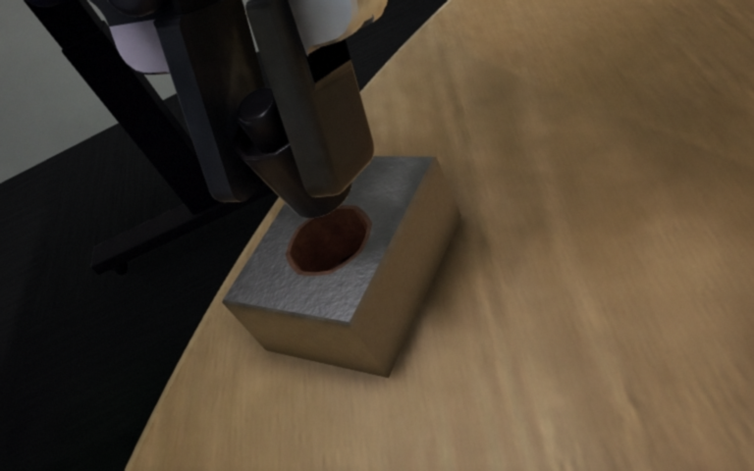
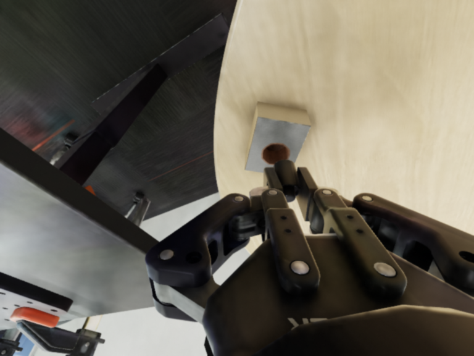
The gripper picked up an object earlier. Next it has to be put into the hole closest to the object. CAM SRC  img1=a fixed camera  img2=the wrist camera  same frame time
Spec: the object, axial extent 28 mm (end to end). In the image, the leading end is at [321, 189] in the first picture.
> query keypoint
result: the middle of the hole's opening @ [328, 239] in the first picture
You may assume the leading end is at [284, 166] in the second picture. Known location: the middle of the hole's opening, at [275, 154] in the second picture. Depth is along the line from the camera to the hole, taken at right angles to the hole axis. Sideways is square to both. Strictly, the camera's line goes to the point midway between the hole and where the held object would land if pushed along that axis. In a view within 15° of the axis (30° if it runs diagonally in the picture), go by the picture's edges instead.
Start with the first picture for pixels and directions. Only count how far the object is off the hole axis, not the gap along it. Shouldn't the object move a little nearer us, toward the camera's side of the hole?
No
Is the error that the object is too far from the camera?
No
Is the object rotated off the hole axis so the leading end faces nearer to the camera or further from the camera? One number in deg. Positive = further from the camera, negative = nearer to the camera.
8
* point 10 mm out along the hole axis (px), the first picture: [310, 211]
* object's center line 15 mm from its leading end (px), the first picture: [289, 147]
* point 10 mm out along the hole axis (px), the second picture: [276, 162]
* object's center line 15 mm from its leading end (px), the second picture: [286, 183]
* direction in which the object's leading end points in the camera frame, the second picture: [0.02, -0.80, 0.60]
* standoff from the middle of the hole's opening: 15.2 mm
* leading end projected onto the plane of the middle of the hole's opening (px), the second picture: [282, 153]
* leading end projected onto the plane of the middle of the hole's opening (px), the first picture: [348, 233]
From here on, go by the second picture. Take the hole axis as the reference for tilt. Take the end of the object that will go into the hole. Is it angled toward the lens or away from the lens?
Toward the lens
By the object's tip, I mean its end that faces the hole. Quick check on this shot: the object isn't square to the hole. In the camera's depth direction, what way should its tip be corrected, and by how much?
Away from the camera, 9°
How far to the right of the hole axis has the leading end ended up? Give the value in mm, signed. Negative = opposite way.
5.3
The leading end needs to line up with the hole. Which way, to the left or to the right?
left
